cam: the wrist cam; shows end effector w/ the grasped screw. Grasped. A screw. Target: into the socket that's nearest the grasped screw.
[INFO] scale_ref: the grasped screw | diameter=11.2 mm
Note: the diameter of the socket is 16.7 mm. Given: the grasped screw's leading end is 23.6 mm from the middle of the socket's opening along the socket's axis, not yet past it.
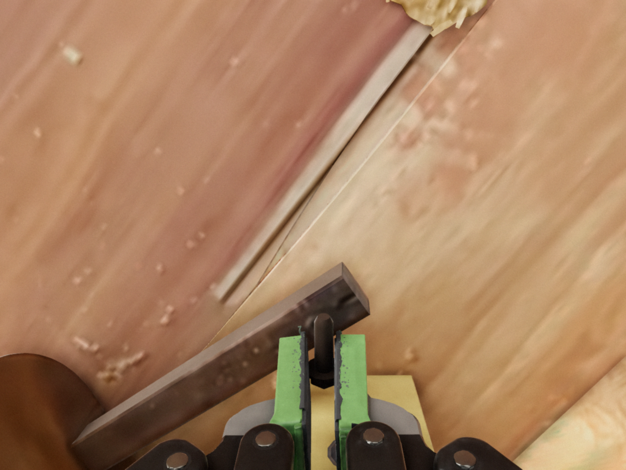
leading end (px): (324, 379)
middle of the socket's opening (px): (357, 452)
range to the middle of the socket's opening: 17.3 cm
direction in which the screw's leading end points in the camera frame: [0.02, 0.91, 0.40]
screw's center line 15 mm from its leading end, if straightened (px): (323, 333)
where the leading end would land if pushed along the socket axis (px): (325, 448)
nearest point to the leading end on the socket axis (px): (357, 382)
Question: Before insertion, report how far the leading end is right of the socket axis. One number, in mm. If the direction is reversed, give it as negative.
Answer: -10
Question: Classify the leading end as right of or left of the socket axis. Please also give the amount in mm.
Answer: 10 mm left
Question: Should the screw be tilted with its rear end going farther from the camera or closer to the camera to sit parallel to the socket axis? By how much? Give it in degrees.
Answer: 11° farther
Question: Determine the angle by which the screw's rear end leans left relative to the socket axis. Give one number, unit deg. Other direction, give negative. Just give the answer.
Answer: -1
